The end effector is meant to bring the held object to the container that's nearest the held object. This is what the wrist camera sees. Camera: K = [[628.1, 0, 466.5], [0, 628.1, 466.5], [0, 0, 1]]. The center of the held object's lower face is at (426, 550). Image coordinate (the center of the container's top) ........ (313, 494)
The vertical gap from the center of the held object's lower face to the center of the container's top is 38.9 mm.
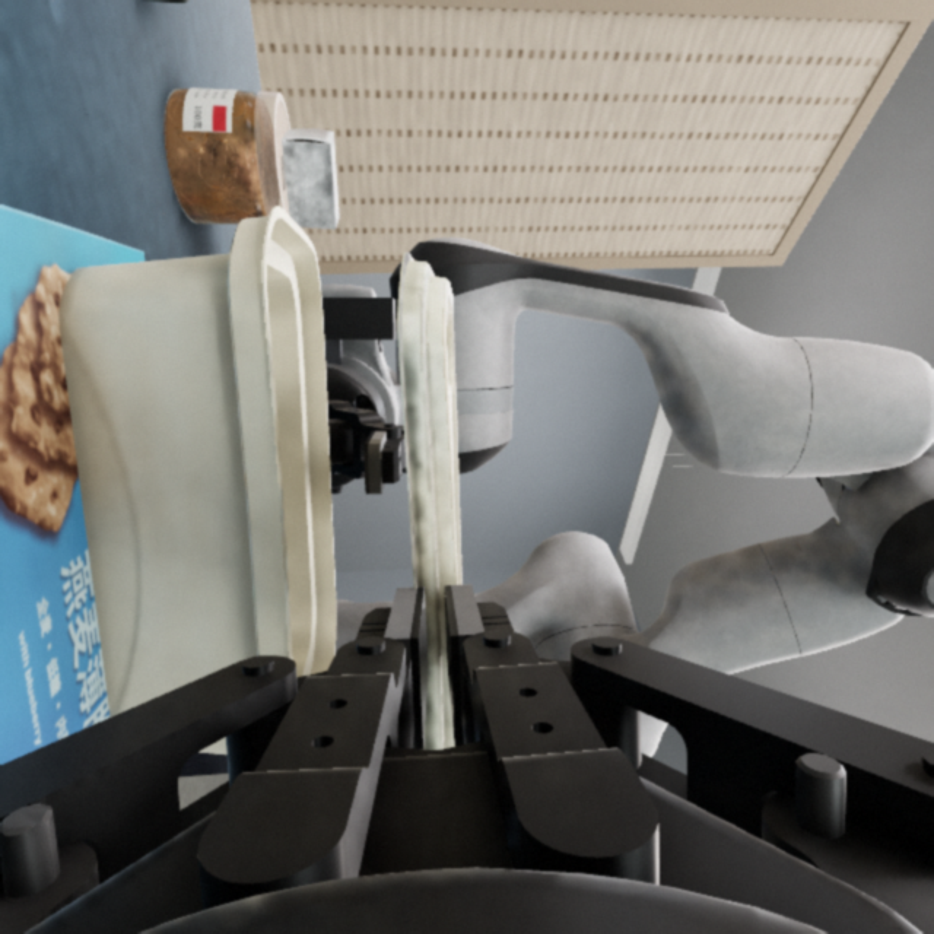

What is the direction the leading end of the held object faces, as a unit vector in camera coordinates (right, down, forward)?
[-1.00, 0.03, 0.00]

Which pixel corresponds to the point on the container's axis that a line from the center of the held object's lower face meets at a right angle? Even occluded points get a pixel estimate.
(423, 491)

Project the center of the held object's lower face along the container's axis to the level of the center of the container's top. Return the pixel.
(310, 555)

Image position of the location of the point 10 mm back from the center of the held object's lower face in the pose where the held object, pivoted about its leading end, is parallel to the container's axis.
(455, 549)

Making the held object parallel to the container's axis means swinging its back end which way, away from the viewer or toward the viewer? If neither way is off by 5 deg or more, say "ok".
Away

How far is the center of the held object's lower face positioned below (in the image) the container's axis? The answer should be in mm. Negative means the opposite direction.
21.0

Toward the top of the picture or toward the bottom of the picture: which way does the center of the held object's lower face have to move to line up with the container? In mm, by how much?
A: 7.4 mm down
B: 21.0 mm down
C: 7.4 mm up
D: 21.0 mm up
D

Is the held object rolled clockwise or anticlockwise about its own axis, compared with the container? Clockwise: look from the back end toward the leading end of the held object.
Clockwise

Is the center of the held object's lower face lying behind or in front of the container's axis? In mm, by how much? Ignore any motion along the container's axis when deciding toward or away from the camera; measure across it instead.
Unclear from this view: probably between 23.0 mm in front and 7.0 mm in front. A closer look or another angle would help.
